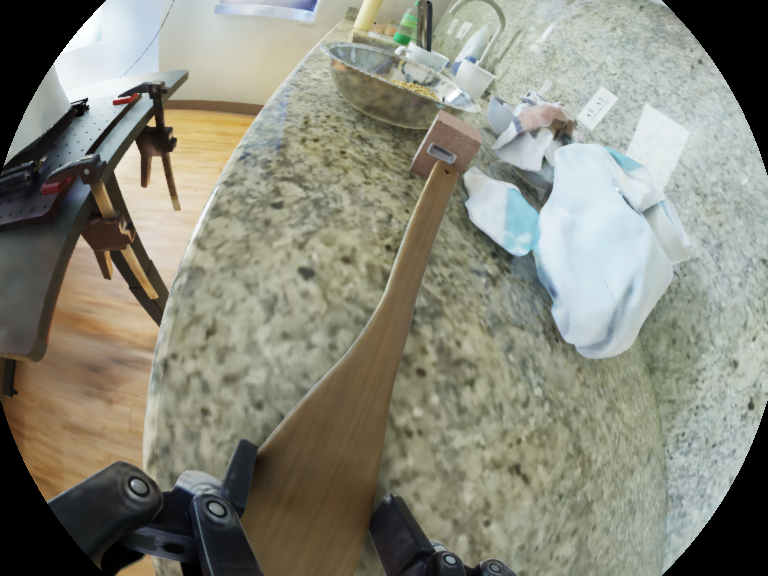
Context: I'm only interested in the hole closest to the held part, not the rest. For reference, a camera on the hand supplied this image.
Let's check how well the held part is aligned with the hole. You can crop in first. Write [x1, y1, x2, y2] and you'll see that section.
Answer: [400, 110, 520, 230]
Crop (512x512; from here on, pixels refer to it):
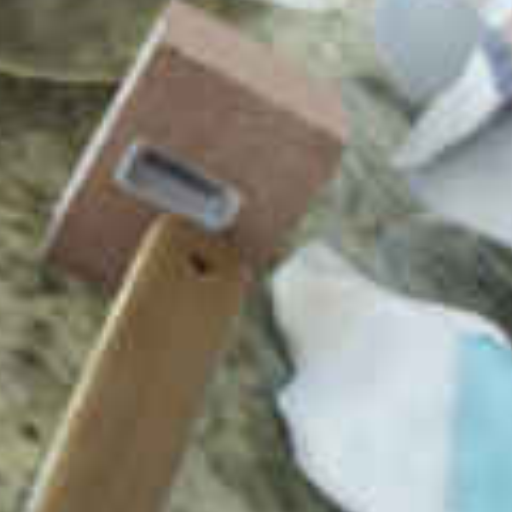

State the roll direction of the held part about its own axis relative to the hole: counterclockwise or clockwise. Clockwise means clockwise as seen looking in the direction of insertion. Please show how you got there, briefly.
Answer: Across its leading end, its midline runs from [173, 221] to [231, 267]
Matched to the hole, that would run from [170, 225] to [235, 263]
So it's rolled about 9° clockwise
Answer: clockwise

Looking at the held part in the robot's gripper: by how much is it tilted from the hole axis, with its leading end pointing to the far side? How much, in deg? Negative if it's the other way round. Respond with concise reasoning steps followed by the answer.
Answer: If it were straight, the held part would be seen about 26° from end-on
It's seen about 27° from end-on
Its tail end leans 27 - 26 = 1° to the far side, so its leading end points to the near side
Answer: -1

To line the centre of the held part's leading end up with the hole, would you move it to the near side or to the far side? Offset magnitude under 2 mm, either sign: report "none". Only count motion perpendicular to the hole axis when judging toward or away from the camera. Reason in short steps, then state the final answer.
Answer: Leading end at [202, 244], hole at [178, 187]
Gap along the axis ≈ 8.9 mm
Pushed straight in, it lands at [205, 228]
Its miss has a component of 35.8 px to the far side
Scale that way ≈ 3.73 px/mm
Offset = 35.8 / 3.73 = 9.6 mm
Answer: near side
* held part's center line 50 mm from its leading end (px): [162, 350]
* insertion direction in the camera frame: [0.24, -0.77, 0.59]
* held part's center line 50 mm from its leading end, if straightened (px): [186, 352]
